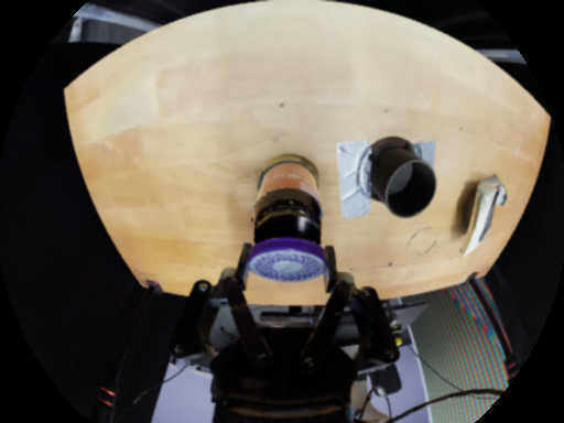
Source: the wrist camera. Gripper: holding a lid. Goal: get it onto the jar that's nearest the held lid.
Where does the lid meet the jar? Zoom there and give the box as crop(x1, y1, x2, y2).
crop(210, 160, 340, 290)
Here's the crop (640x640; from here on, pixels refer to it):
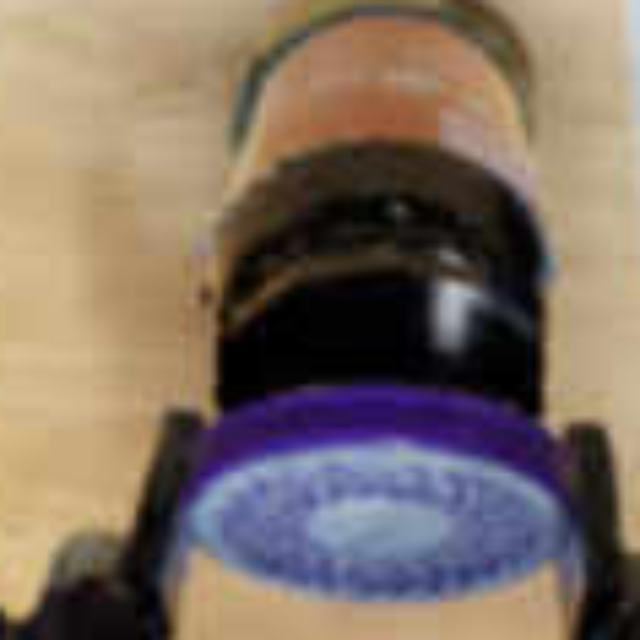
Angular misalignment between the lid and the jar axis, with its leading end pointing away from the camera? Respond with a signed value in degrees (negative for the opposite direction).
-16
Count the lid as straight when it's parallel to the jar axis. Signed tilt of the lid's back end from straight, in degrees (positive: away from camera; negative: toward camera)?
+16°
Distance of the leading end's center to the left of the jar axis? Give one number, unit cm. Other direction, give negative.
-0.06
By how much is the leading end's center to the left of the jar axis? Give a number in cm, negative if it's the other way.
-0.06
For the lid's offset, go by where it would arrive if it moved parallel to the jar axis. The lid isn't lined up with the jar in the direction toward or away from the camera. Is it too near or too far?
Too far
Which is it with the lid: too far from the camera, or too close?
Too far from the camera, 4.7 mm.
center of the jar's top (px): (379, 405)
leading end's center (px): (380, 487)
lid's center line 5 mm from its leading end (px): (379, 514)
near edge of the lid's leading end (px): (384, 381)
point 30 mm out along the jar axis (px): (374, 534)
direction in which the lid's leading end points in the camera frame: [0.04, -0.76, 0.65]
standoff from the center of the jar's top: 1.56 cm
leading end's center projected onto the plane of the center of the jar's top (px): (382, 425)
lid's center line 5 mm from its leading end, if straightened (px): (379, 509)
